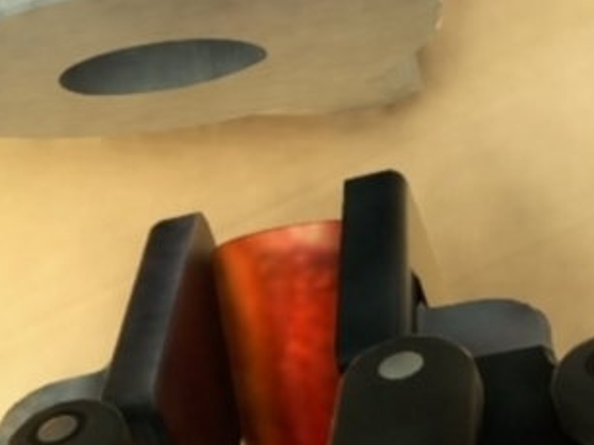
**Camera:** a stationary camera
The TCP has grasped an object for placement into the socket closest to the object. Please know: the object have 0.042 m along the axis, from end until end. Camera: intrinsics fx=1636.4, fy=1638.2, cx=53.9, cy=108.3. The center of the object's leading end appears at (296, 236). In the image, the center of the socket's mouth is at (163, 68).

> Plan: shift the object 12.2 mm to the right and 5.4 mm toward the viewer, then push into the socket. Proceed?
Not yet. That move goes the wrong way. Shift the object 12.2 mm to the left and 5.4 mm toward the viewer. Then guide it straight in.
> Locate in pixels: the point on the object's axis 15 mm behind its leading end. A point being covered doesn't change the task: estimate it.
(319, 366)
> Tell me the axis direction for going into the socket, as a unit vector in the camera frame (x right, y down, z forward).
[-0.12, -0.96, 0.25]
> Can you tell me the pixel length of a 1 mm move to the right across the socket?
8.6
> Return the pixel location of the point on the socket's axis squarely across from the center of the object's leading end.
(188, 244)
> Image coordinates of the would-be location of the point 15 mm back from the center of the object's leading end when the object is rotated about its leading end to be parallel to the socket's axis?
(317, 367)
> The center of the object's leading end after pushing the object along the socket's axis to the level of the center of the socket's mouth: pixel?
(268, 64)
